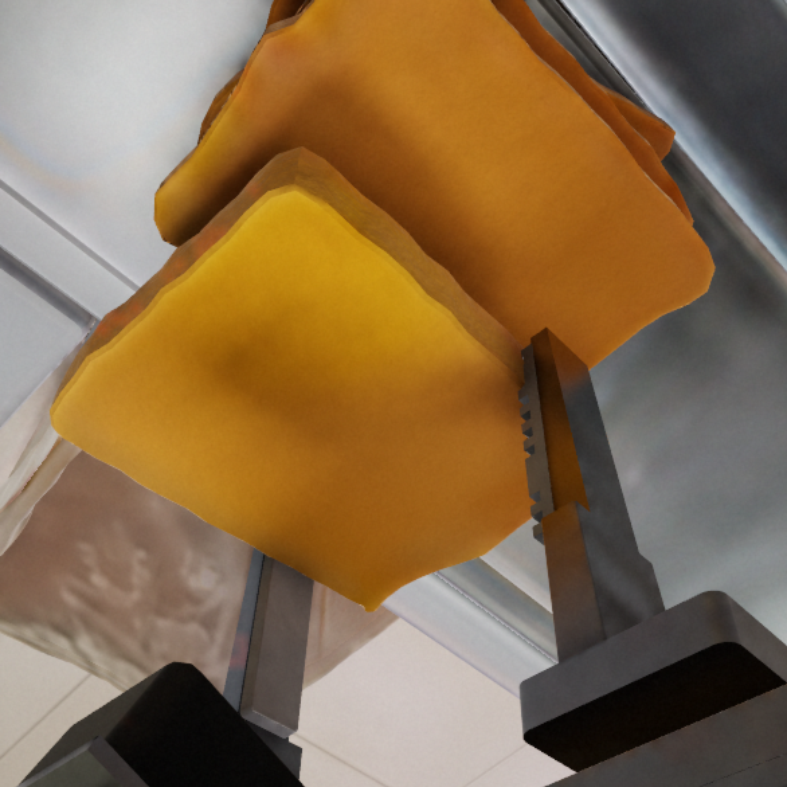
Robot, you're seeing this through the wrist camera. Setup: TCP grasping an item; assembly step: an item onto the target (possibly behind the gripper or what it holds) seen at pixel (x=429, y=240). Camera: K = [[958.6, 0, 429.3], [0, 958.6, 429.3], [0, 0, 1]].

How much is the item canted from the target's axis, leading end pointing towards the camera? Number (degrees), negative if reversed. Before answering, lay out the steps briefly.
Leading end at (340, 396)
10 mm back along its center line: (337, 432)
If it were straight, that would be at (338, 424)
The difference has a component of 8.9 px further from the camera
At about 4.75 px/mm, that's 8.9 / 4.75 = 1.9 mm
Its tail end leans asin(1.9 / 10) = 11° that way, so its leading end points nearer to the camera
Final answer: 11
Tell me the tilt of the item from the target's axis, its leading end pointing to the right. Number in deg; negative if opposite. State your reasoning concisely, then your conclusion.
Leading end at (340, 396)
10 mm back along its center line: (337, 432)
If it were straight, that would be at (338, 424)
The difference has a component of 2.0 px to the left
At about 5.61 px/mm, that's 2.0 / 5.61 = 0.4 mm
Its tail end leans asin(0.4 / 10) = 2° that way, so its leading end points to the right
Final answer: 2
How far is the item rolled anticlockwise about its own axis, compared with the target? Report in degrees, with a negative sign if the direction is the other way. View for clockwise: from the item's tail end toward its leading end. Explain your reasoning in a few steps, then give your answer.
Across its leading end, its midline runs from (162, 258) to (481, 505)
Matched to the target, that would run from (161, 259) to (482, 505)
So it's rolled about 0°
Final answer: 0
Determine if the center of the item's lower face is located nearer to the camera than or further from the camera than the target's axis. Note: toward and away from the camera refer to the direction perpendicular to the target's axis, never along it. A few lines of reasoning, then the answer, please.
Leading end at (340, 396), target at (429, 240)
Gap along the axis ≈ 16.1 mm
Pushed straight on, it lands at (343, 356)
Its miss has a component of 114.8 px further from the camera
Scale that way ≈ 4.72 px/mm
Offset = 114.8 / 4.72 = 24.3 mm
Final answer: Further
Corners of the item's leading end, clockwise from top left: (46, 366), (302, 127), (615, 425), (365, 575)
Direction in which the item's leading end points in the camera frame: [-0.01, -0.68, 0.73]
